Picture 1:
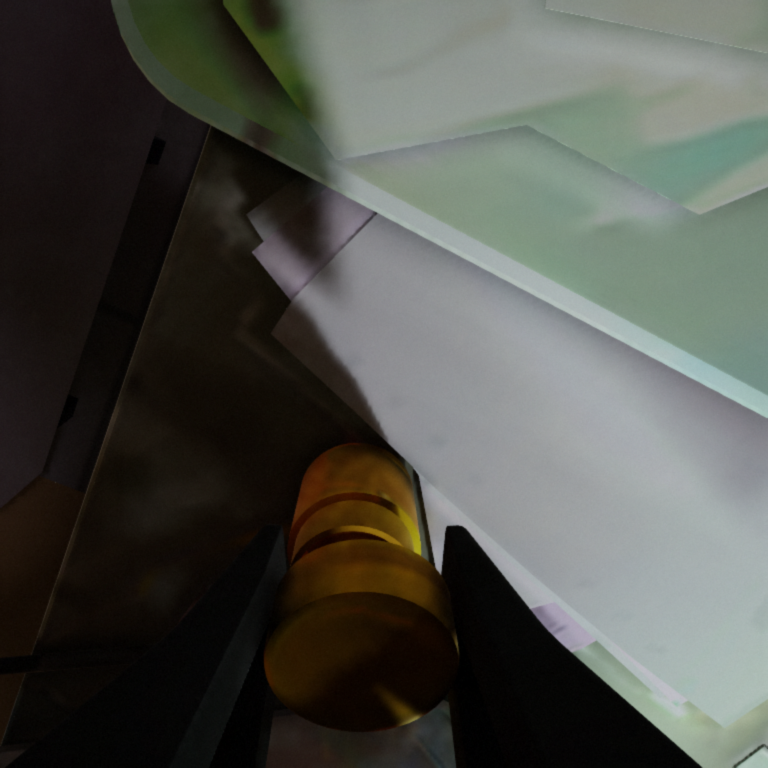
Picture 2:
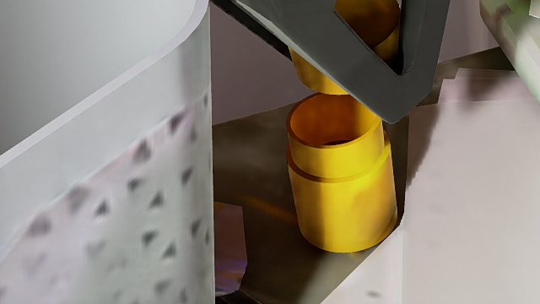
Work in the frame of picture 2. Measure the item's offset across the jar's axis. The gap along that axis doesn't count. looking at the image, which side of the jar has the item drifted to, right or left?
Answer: right
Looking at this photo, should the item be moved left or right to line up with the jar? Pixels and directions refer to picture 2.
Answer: It should be moved left.
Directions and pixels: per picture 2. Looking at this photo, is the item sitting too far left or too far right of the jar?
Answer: It's sitting too far right.
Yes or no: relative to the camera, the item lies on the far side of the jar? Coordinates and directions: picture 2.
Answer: Yes
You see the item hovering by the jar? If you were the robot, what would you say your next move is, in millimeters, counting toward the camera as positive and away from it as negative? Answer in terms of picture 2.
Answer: +2 mm
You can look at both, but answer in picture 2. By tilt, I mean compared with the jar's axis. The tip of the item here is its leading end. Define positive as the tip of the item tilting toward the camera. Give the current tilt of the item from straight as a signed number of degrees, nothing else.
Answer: -4
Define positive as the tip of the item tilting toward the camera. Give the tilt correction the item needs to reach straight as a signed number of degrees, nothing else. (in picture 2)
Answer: 4
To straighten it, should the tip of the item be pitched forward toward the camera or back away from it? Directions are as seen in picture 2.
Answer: The tip should be pitched forward toward the camera.
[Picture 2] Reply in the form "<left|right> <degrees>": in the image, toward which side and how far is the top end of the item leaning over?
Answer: left 6
